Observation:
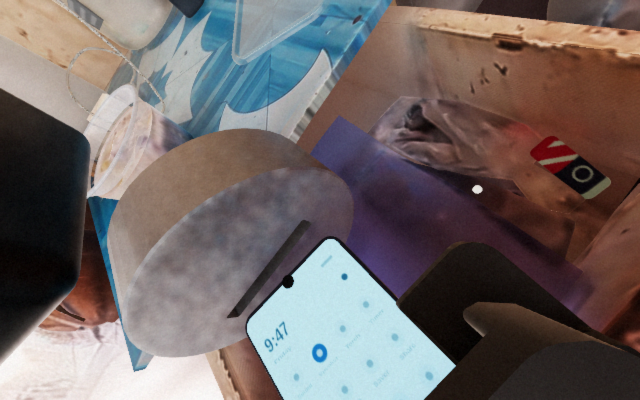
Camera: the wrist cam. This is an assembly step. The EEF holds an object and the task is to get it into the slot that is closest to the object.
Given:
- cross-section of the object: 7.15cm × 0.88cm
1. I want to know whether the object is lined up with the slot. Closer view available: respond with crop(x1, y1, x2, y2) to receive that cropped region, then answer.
crop(160, 70, 490, 400)
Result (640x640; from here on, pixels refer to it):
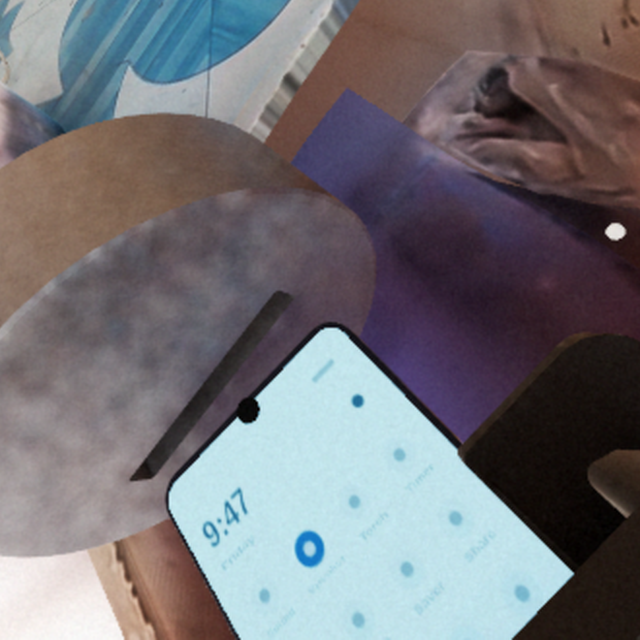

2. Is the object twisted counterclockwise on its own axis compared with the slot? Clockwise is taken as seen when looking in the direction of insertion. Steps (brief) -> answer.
Across its leading end, its midline runs from (171, 482) to (325, 321)
Matched to the slot, that would run from (181, 481) to (319, 318)
So it's rolled about 8° clockwise
So: no

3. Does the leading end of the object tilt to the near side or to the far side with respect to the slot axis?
near side

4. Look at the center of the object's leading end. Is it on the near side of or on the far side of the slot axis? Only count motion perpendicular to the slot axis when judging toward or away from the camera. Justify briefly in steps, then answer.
Leading end at (248, 402), slot at (211, 389)
Gap along the axis ≈ 9.9 mm
Pushed straight in, it lands at (230, 378)
Its miss has a component of 3.3 px to the far side
Scale that way ≈ 1.72 px/mm
Offset = 3.3 / 1.72 = 1.9 mm
So: far side

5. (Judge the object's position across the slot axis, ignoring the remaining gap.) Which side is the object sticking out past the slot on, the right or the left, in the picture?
right
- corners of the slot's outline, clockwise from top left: (276, 289), (295, 296), (152, 478), (126, 482)
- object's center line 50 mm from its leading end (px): (366, 561)
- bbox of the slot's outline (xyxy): [126, 289, 295, 482]
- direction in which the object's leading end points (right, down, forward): [-0.62, -0.59, 0.51]
